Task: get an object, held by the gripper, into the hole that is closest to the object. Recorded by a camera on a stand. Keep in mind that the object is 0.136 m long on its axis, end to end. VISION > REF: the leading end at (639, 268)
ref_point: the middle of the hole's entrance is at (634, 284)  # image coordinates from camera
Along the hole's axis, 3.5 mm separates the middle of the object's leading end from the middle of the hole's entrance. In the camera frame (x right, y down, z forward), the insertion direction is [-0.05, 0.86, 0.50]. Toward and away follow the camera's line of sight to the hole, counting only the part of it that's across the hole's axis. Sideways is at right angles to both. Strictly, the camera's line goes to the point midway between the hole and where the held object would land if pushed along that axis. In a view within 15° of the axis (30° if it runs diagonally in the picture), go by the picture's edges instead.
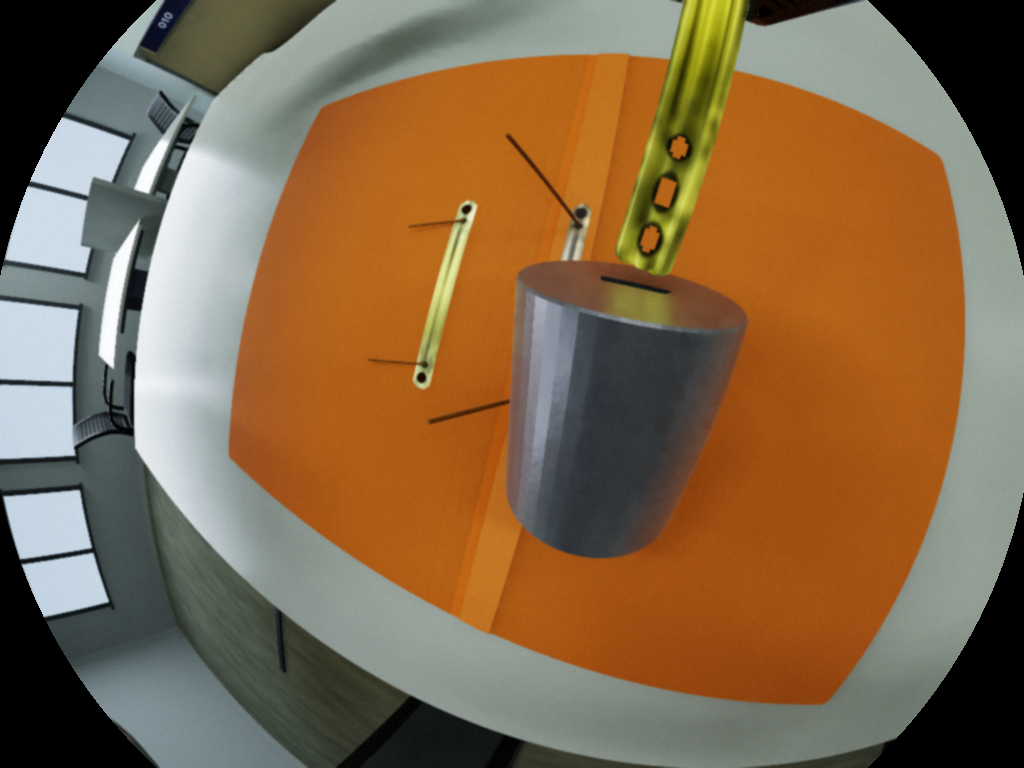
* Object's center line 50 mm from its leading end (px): (702, 61)
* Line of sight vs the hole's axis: 77.9°
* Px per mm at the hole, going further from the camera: 0.9
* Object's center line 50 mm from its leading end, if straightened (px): (658, 53)
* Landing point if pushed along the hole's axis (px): (637, 283)

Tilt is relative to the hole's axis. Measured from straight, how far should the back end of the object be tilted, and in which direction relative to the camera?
1.8°, away from the camera

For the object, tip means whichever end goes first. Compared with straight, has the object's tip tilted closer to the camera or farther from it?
Farther from the camera.

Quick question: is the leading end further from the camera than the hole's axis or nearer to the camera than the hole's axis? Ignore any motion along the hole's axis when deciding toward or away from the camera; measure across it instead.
Further

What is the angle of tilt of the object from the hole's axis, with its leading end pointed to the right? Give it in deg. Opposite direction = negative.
-10.7
